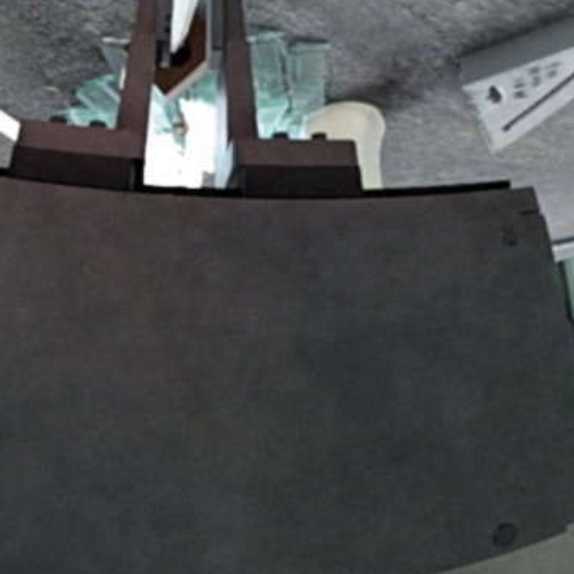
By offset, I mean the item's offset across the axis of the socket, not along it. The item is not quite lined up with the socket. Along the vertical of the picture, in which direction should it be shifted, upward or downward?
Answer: Downward
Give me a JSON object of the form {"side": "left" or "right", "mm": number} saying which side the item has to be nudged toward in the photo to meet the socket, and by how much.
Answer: {"side": "right", "mm": 1.4}
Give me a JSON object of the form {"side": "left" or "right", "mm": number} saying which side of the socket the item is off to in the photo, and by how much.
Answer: {"side": "left", "mm": 1.4}
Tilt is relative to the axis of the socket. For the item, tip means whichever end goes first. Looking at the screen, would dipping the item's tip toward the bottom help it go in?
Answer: No
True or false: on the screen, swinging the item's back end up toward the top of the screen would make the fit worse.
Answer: True
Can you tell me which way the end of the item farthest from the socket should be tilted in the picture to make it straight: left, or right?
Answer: Left
